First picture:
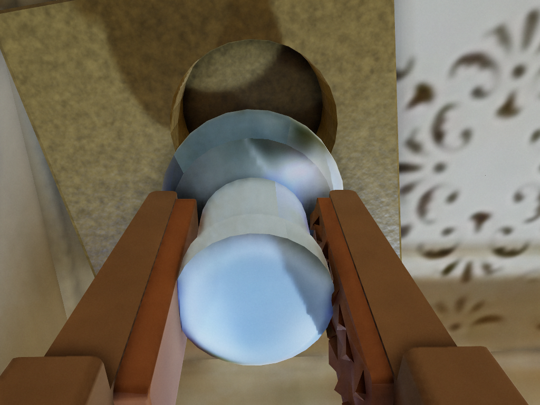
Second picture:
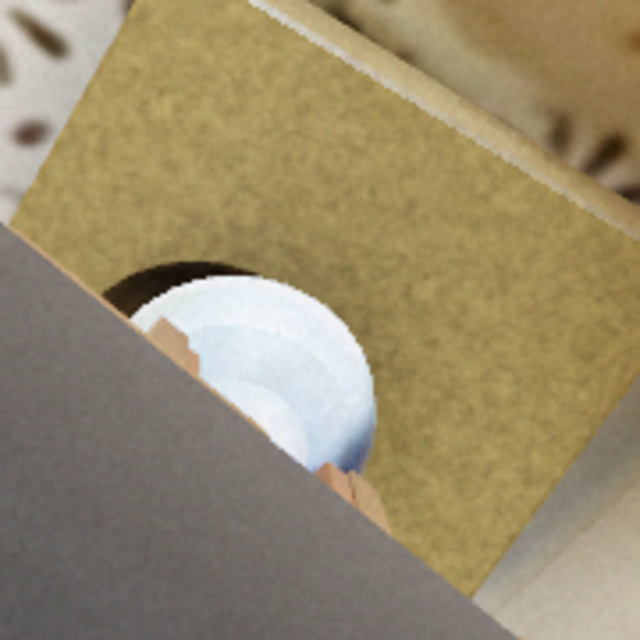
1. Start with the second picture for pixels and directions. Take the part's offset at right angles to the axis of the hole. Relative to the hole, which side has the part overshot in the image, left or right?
Right
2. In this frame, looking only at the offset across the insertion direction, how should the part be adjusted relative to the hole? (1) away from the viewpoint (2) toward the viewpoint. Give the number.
1
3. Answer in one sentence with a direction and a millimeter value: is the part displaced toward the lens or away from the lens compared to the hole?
It is displaced 6.8 mm toward the lens.
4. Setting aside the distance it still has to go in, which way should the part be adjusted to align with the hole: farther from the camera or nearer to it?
Farther
